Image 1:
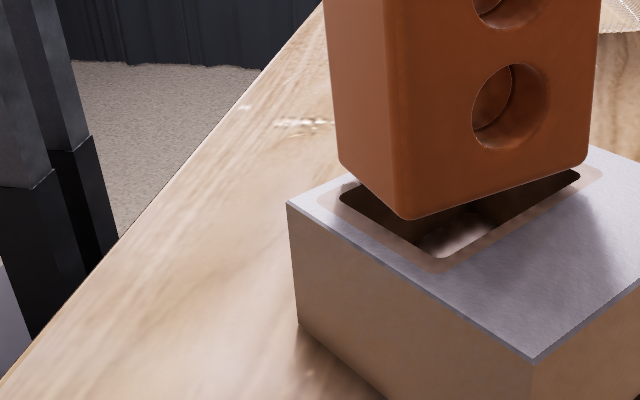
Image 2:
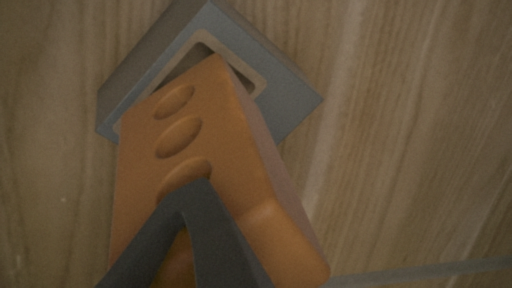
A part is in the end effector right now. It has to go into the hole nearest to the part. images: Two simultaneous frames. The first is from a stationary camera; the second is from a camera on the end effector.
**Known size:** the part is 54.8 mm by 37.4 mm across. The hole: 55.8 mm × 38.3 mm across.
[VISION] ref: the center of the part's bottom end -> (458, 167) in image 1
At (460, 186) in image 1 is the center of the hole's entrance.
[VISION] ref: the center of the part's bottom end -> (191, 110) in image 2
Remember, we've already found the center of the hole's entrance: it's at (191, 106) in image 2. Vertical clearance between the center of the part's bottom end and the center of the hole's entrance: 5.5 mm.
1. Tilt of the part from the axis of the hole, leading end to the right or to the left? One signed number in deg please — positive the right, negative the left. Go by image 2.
2
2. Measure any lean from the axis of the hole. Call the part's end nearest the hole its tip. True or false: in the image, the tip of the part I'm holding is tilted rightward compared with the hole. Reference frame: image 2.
True
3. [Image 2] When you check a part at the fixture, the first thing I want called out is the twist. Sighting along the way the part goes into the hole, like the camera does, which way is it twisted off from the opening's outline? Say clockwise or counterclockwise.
clockwise
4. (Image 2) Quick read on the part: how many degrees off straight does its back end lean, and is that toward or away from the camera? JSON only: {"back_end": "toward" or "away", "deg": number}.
{"back_end": "toward", "deg": 3}
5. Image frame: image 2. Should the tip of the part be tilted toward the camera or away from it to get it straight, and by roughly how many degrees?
Toward the camera, 3°
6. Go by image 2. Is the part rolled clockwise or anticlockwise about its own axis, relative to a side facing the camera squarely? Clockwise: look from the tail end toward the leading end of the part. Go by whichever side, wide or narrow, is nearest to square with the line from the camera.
Anticlockwise
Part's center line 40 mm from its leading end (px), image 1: (457, 16)
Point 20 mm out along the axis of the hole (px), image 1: (463, 118)
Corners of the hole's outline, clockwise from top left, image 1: (334, 197), (475, 130), (585, 175), (440, 261)
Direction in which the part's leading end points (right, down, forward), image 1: [0.10, 0.87, 0.49]
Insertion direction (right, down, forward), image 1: [0.06, 0.85, 0.53]
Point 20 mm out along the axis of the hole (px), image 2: (197, 127)
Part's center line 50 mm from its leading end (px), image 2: (202, 170)
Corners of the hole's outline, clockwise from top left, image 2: (198, 39), (257, 86), (184, 163), (122, 125)
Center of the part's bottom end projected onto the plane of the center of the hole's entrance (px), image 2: (189, 105)
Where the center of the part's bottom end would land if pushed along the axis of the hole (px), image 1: (458, 185)
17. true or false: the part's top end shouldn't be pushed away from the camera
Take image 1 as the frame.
true
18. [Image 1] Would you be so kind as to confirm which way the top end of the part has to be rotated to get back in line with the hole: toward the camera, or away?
Toward
